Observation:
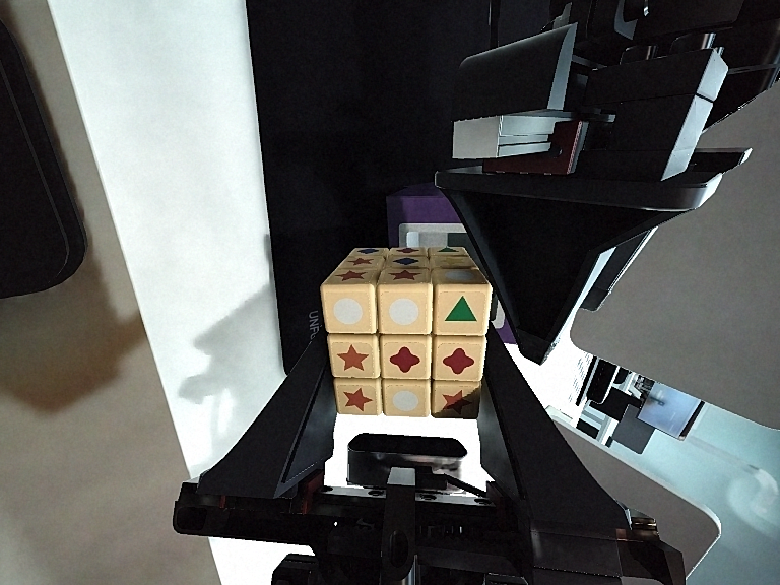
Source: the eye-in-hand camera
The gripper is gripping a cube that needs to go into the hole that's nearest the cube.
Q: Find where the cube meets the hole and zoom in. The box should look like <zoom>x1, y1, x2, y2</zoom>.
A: <zoom>310, 180, 550, 420</zoom>
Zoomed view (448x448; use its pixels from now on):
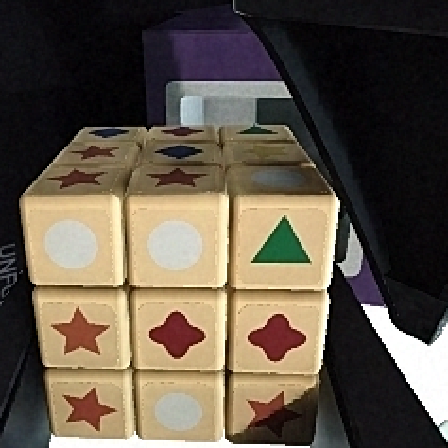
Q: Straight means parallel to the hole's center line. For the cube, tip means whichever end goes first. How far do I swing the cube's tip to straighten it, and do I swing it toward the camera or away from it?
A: 8°, toward the camera
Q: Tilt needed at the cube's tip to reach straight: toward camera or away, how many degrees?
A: Toward, 8°
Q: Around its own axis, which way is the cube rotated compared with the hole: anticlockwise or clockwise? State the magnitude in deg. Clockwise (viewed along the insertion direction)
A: Clockwise, 1°
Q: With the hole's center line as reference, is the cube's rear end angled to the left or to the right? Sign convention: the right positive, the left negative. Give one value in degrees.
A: 11
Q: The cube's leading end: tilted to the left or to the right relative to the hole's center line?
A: Left
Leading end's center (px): [183, 219]
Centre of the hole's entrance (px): [264, 182]
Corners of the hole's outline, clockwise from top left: [180, 96], [366, 100], [345, 264], [184, 246]
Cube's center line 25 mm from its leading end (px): [181, 258]
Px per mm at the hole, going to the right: 2.9
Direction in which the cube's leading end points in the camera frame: [0.09, -0.38, 0.92]
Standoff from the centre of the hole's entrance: 37.8 mm
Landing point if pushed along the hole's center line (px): [210, 172]
